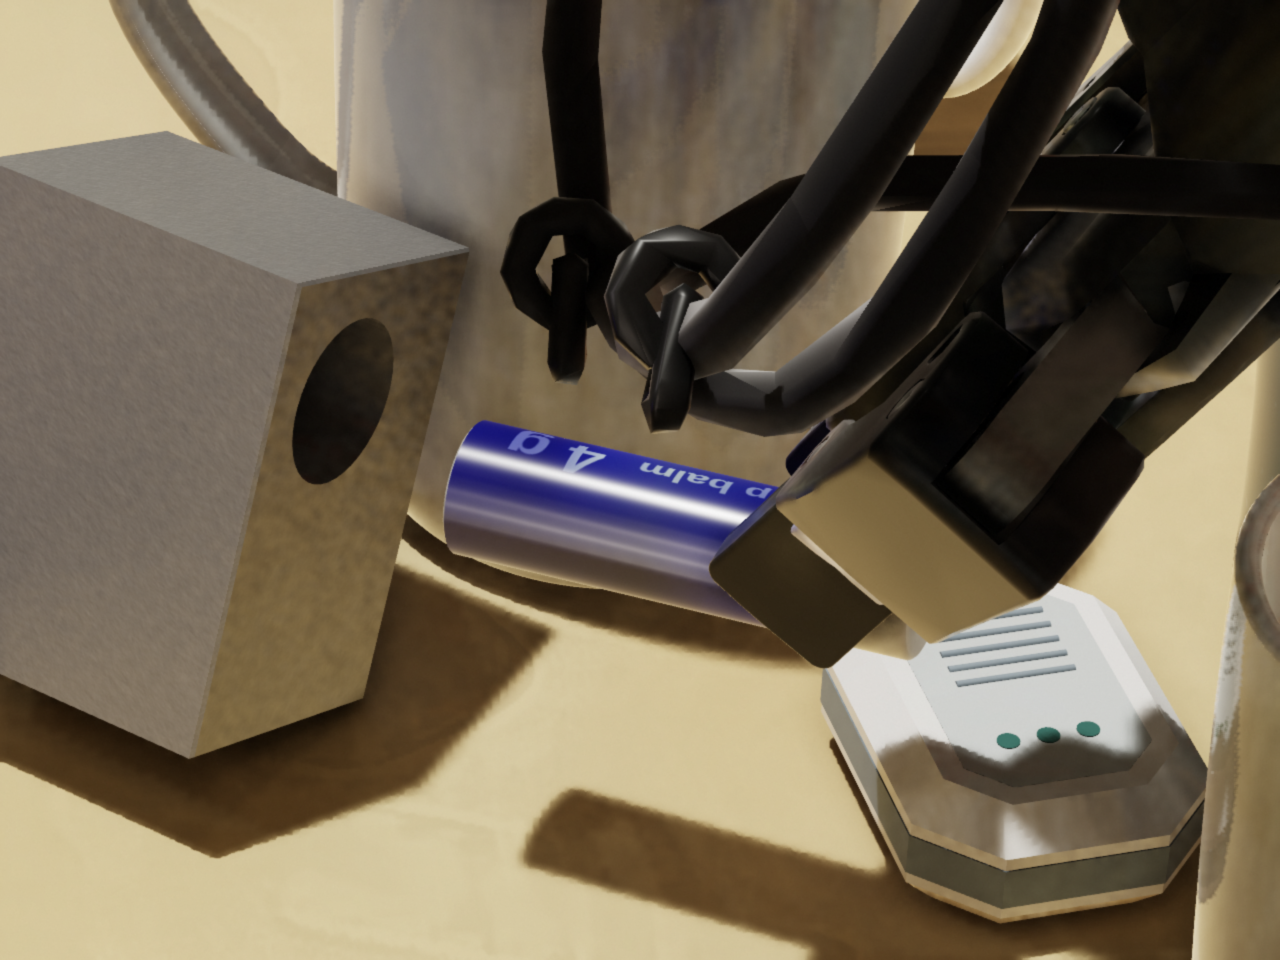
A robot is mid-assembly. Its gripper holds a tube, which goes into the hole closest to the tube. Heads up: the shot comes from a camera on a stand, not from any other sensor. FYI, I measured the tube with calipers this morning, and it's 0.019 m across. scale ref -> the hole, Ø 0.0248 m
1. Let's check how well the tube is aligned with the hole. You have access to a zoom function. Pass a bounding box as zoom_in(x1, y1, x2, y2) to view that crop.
zoom_in(190, 140, 880, 830)
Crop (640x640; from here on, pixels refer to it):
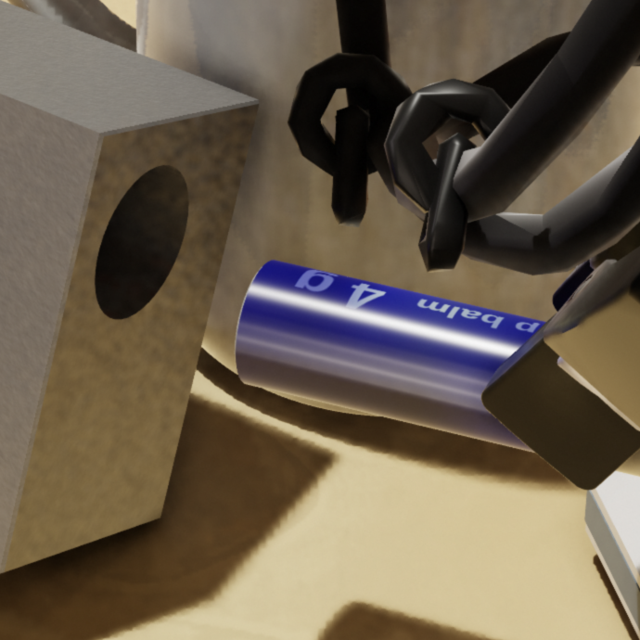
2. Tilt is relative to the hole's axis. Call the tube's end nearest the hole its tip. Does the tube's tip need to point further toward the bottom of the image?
No
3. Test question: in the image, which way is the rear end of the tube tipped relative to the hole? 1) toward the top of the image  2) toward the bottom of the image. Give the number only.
1
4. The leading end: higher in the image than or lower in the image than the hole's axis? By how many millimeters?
Lower, 4.4 mm
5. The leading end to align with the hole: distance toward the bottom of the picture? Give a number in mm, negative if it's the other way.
-4.4
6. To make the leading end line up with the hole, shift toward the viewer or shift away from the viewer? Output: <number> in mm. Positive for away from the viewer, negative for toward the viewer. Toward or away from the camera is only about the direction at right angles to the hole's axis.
3.3
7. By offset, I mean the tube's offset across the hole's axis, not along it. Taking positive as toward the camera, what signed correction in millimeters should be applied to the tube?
-3.3 mm
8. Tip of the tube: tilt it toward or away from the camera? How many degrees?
Away, 7°
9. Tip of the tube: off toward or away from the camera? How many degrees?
Toward, 7°
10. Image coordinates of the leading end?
(257, 321)
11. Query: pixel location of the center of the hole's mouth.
(142, 242)
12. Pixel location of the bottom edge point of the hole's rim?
(111, 318)
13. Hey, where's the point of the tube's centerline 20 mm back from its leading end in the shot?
(382, 350)
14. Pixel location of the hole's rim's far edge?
(177, 257)
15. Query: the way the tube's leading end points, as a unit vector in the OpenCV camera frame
[-0.93, -0.21, 0.30]
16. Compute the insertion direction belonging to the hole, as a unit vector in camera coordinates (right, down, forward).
[-0.85, -0.34, 0.41]
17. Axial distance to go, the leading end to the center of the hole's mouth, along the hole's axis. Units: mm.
24.7 mm
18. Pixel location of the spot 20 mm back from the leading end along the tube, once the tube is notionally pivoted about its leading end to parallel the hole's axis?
(370, 367)
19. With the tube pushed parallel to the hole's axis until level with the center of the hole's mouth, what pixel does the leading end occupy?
(121, 265)
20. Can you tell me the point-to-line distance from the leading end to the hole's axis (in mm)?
5.5 mm
